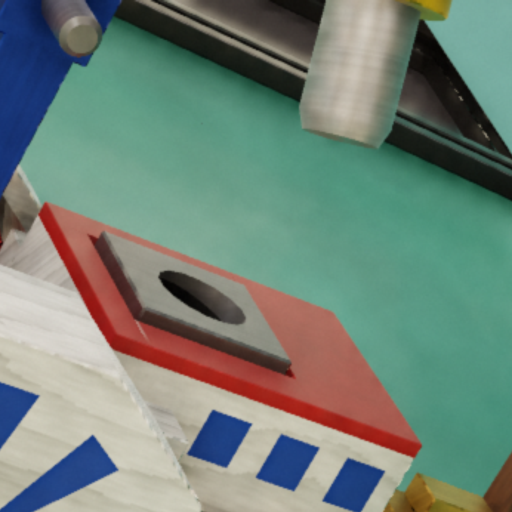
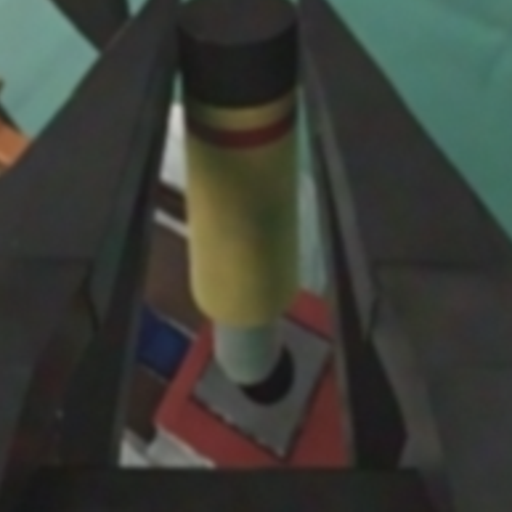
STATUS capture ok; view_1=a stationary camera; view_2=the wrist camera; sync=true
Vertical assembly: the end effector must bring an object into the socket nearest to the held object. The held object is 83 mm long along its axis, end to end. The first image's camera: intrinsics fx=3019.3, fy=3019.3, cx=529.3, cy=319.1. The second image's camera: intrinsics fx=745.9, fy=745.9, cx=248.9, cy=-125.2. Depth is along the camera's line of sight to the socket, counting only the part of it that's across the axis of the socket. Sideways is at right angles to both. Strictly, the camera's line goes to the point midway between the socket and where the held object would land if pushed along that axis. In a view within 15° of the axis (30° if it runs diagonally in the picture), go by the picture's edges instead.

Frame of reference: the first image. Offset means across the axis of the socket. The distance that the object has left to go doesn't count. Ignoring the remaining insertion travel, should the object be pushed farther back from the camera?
Yes.
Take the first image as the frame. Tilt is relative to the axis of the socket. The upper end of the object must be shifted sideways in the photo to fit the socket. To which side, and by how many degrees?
Right, 15°
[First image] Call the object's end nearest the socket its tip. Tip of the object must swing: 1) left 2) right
1
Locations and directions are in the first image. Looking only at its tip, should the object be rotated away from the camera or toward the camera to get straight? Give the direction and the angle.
Away from the camera, 18°
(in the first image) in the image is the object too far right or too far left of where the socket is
too far right
